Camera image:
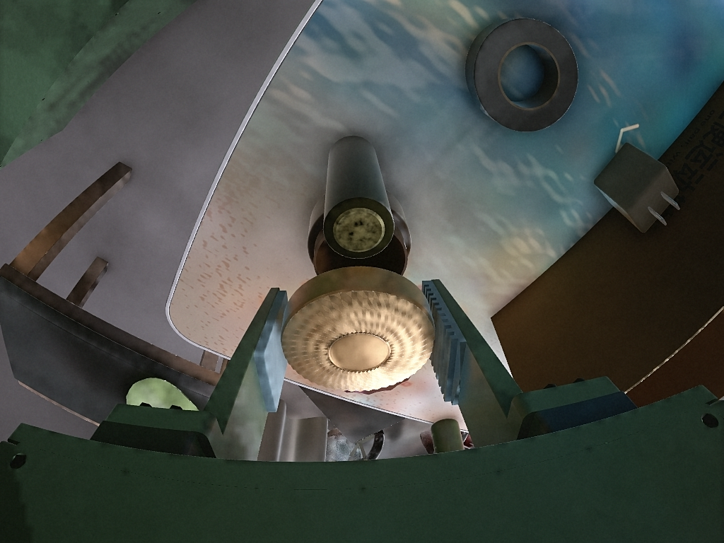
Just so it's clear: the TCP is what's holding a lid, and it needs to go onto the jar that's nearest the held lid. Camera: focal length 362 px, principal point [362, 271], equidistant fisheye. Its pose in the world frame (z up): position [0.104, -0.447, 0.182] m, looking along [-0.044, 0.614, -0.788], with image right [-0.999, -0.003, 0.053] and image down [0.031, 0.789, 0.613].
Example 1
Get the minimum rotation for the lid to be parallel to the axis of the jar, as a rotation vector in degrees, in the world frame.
[0, 0, 0]
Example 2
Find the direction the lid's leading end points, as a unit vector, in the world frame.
[-0.01, 0.00, -1.00]
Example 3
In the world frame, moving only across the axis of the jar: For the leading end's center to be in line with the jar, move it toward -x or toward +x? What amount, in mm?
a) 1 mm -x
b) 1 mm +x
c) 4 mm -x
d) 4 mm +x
c
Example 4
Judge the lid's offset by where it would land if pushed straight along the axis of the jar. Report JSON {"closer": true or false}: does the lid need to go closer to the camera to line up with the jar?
{"closer": false}
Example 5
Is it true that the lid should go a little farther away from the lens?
Yes
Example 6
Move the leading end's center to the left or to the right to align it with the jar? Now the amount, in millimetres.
Right, 3 mm
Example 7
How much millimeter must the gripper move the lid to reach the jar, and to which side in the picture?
3 mm to the right
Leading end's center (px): [357, 324]
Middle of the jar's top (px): [360, 262]
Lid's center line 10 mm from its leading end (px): [358, 345]
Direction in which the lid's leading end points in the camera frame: [-0.05, -0.61, 0.79]
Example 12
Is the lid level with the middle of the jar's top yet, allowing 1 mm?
No
